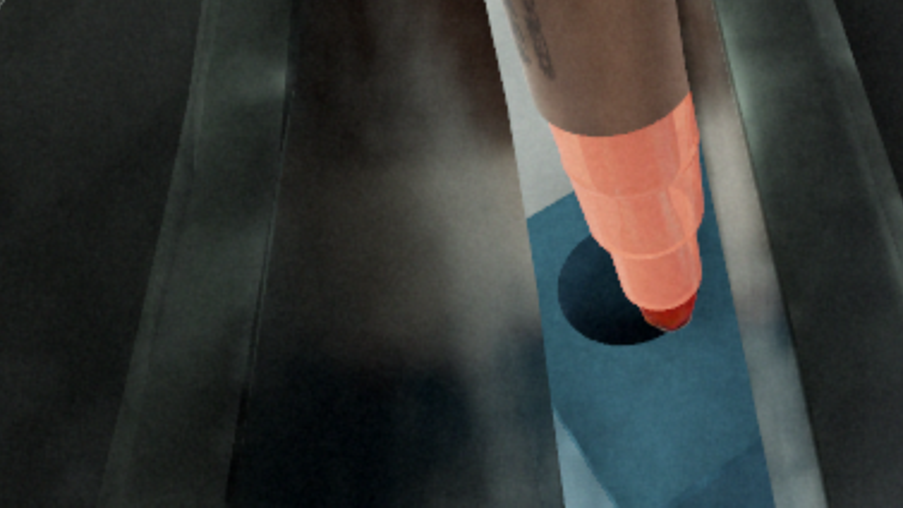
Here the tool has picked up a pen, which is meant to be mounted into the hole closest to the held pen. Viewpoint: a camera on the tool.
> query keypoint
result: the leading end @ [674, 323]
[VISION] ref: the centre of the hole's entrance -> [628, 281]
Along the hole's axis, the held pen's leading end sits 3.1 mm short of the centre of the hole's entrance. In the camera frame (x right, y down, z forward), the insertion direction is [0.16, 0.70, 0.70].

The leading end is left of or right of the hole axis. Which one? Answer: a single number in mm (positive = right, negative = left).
2.7
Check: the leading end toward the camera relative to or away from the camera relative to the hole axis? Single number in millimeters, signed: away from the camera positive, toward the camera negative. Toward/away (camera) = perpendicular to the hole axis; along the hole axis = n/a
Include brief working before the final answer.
Leading end at [674, 323], hole at [628, 281]
Gap along the axis ≈ 3.1 mm
Pushed straight in, it lands at [680, 344]
Its miss has a component of 74.8 px toward the camera
Scale that way ≈ 10.75 px/mm
Offset = 74.8 / 10.75 = 7.0 mm
So: -7.0
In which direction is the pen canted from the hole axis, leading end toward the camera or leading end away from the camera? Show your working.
If it were straight, the pen would be seen about 32° from end-on
It's seen about 37° from end-on
Its tail end leans 37 - 32 = 5° away from the camera, so its leading end points toward the camera
So: Toward
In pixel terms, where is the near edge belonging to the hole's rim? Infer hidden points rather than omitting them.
[644, 342]
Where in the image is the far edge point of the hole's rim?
[613, 224]
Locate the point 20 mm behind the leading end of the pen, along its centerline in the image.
[632, 145]
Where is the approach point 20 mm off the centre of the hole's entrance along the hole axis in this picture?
[584, 128]
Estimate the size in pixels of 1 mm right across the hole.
12.2
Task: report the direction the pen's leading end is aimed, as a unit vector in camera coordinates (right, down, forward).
[0.16, 0.75, 0.64]
